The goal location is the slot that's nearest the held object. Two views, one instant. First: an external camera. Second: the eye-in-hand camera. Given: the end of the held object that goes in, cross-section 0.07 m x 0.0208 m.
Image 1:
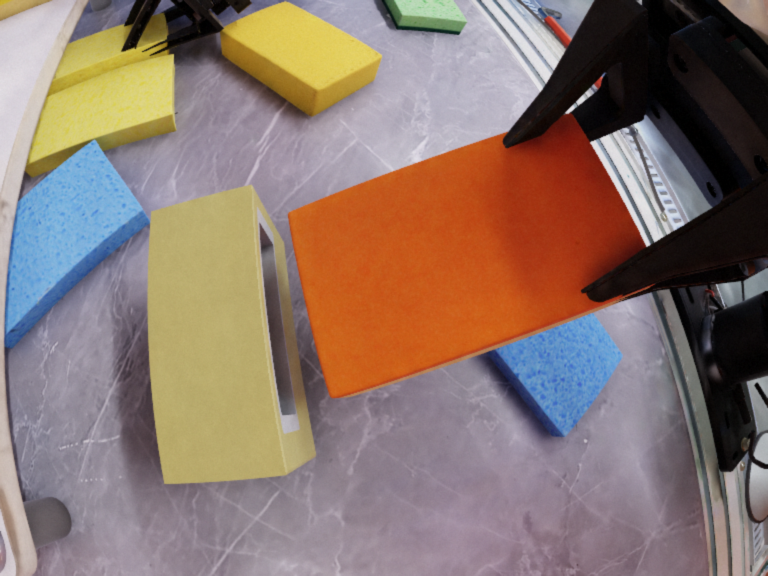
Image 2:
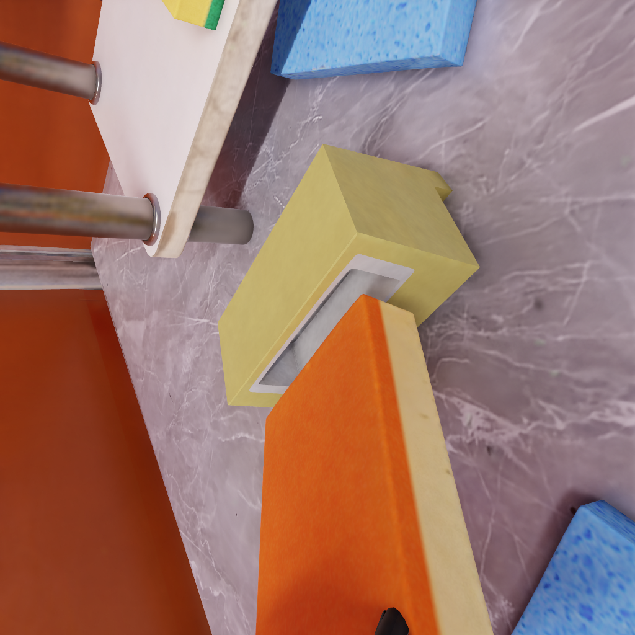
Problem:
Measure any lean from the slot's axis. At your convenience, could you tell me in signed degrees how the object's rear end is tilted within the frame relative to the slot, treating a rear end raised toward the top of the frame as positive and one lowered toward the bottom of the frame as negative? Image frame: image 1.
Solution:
+8°

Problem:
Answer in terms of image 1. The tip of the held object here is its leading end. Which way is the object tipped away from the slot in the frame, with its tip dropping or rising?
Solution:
dropping

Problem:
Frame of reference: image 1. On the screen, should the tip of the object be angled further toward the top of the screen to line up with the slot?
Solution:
Yes

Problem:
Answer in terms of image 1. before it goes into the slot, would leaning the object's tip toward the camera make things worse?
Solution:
no

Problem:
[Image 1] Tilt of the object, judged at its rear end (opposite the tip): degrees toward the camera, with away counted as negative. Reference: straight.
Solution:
12°

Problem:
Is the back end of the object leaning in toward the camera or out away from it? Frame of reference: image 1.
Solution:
toward

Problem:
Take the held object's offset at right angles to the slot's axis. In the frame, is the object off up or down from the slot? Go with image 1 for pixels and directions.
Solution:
up

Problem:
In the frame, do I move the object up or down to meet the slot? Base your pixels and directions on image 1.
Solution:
down
